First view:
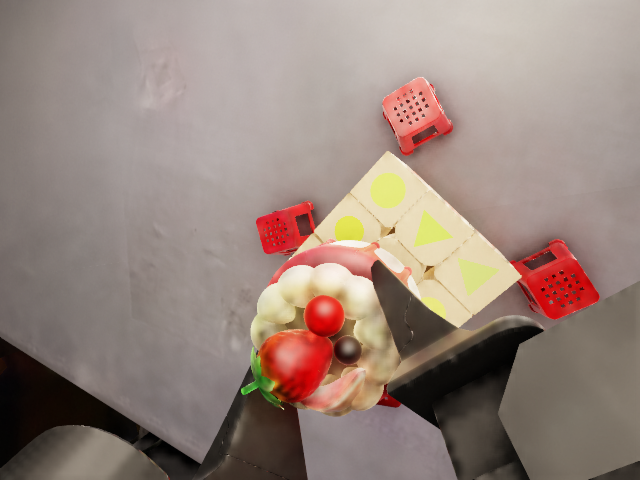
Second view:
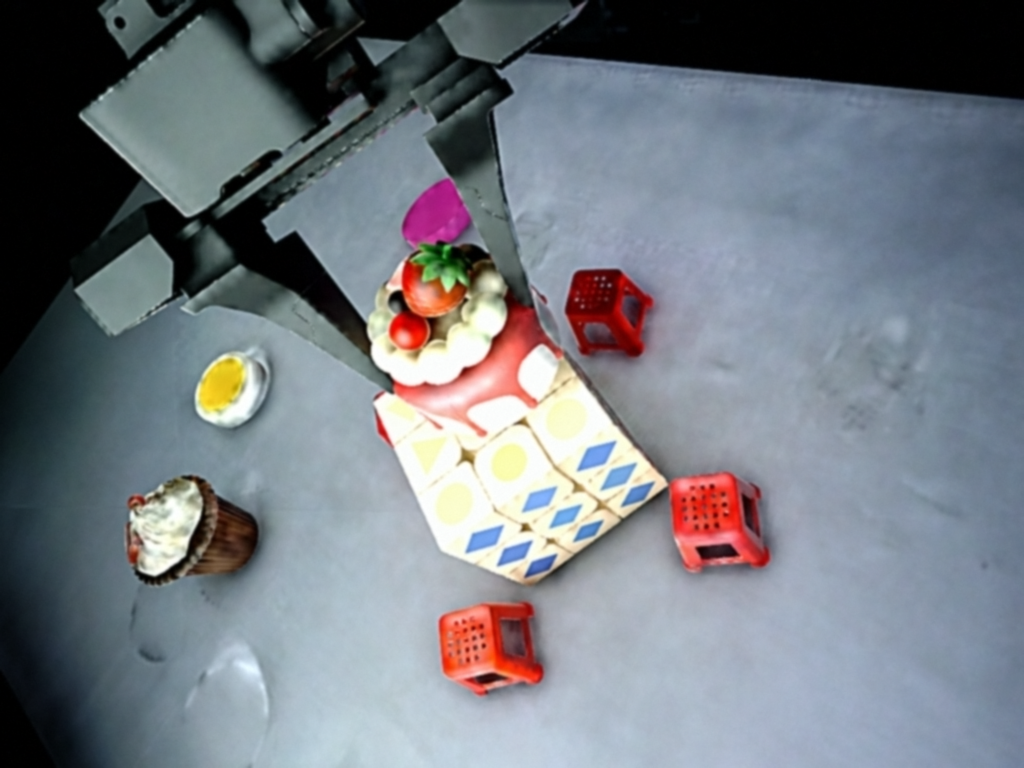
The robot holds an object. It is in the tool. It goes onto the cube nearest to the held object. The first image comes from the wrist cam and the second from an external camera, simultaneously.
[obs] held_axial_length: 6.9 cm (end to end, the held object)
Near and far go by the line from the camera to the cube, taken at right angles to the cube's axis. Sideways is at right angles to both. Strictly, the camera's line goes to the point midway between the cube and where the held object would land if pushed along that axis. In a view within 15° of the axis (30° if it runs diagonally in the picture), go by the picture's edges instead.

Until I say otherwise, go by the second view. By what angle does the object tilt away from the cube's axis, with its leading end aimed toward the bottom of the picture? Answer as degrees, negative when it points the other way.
-0.1
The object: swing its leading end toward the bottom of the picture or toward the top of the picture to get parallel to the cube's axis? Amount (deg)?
0.1° down
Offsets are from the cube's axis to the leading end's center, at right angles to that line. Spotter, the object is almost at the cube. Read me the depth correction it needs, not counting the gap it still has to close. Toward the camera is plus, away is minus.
-3 mm
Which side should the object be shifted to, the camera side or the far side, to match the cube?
The far side, 3 mm.
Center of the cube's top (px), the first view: x=387, y=271
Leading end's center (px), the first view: x=354, y=310
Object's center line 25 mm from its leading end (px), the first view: x=338, y=327
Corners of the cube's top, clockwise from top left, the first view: x=386, y=148, x=524, y=276, x=388, y=386, x=279, y=267
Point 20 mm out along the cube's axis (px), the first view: x=380, y=279
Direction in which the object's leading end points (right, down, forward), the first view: [0.34, -0.10, 0.93]
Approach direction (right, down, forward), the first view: [0.35, -0.10, 0.93]
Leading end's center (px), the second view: x=487, y=358
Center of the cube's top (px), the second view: x=480, y=411
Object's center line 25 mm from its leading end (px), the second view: x=456, y=331
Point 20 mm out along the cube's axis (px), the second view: x=457, y=394
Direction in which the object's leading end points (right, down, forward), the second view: [0.44, 0.40, 0.80]
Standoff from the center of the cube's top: 23 mm
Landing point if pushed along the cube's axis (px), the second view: x=512, y=381
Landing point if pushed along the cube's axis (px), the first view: x=365, y=298
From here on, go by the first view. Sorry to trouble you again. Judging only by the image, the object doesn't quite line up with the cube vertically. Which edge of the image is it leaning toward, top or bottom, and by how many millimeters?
Bottom, 16 mm
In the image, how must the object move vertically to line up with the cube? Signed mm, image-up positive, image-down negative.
+16 mm
